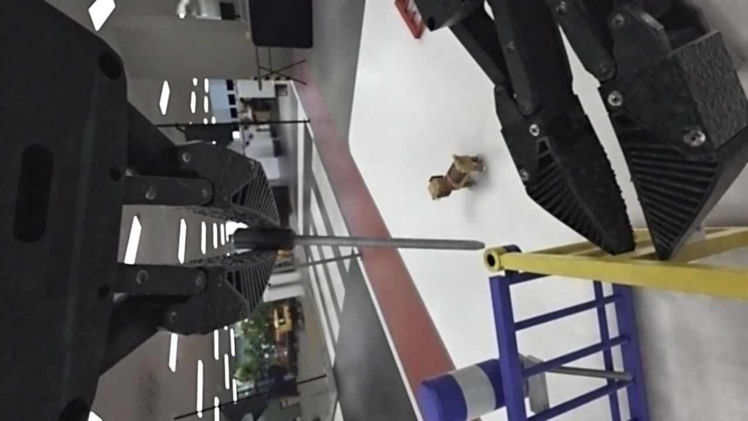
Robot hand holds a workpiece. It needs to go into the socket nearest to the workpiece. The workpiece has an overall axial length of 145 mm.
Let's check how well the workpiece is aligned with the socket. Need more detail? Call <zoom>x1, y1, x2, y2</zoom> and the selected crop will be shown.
<zoom>430, 200, 530, 300</zoom>
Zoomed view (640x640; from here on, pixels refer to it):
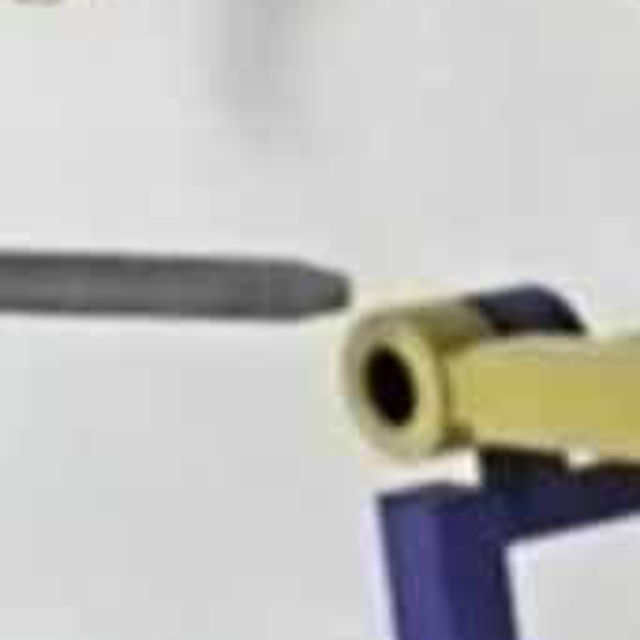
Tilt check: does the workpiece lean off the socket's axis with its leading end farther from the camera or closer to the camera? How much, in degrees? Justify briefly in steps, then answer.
If it were straight, the workpiece would be seen about 53° from end-on
It's seen about 74° from end-on
Its back end leans 74 - 53 = 21° farther from the camera, so its leading end points closer to the camera
Answer: closer, 21°
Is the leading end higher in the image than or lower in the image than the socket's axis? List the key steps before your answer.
Leading end at x=347, y=292, socket at x=389, y=387
Gap along the axis ≈ 3.2 mm
Pushed straight in, it lands at x=376, y=287
Its miss has a component of 100.6 px up in the image
Scale that way ≈ 11.31 px/mm
Offset = 100.6 / 11.31 = 8.9 mm
Answer: higher
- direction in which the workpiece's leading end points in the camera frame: [1.00, 0.03, -0.04]
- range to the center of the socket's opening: 20.9 cm
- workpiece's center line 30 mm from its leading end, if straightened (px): x=56, y=344
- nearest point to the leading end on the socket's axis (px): x=360, y=392
